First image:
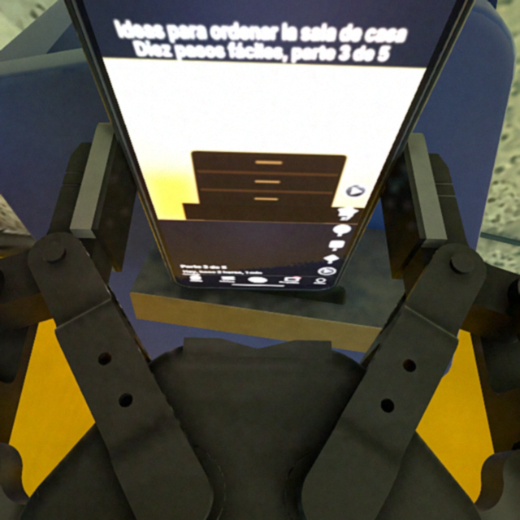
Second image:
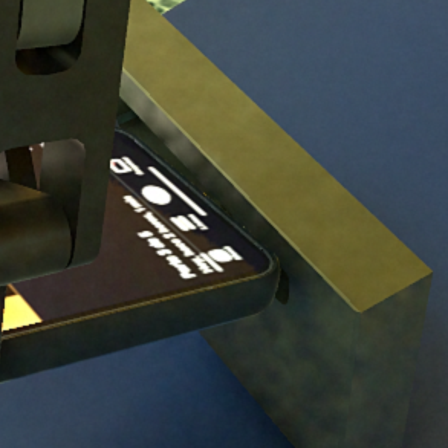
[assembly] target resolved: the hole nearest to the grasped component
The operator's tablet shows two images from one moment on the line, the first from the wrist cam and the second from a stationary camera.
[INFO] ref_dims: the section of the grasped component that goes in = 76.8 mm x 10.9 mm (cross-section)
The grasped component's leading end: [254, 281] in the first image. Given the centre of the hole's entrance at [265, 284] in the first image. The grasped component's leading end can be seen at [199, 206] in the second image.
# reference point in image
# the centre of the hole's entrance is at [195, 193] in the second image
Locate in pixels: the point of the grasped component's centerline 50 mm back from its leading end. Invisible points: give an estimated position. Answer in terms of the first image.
[257, 226]
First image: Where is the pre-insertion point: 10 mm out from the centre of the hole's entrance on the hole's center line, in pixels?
[266, 270]
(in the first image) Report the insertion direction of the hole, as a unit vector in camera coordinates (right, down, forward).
[-0.05, 0.70, 0.72]
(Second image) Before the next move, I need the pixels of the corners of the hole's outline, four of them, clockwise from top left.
[113, 90], [290, 277], [287, 311], [115, 123]
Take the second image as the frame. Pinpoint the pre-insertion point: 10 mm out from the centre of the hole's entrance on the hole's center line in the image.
[160, 209]
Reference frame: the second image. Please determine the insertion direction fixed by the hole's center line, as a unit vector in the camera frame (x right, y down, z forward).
[0.81, -0.34, 0.48]
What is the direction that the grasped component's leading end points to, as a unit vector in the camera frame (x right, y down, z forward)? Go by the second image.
[0.78, -0.09, 0.62]
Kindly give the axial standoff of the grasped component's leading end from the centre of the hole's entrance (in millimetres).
2.0 mm
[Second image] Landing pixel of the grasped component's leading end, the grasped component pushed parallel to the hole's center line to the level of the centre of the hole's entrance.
[206, 203]
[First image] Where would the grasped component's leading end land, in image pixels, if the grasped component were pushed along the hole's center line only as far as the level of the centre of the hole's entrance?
[254, 284]
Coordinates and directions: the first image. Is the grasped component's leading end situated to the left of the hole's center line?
yes
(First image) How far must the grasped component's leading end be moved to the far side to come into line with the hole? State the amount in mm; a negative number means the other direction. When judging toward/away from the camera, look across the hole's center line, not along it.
0.3
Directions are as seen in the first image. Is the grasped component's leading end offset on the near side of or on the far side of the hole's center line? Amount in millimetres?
near side, 0.3 mm
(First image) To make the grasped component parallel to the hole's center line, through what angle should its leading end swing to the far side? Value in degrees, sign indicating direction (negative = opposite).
-17.1
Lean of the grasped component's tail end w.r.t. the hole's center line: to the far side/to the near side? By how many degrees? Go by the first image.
near side, 17.1°
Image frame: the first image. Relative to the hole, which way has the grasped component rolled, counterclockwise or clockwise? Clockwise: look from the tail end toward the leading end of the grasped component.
counterclockwise
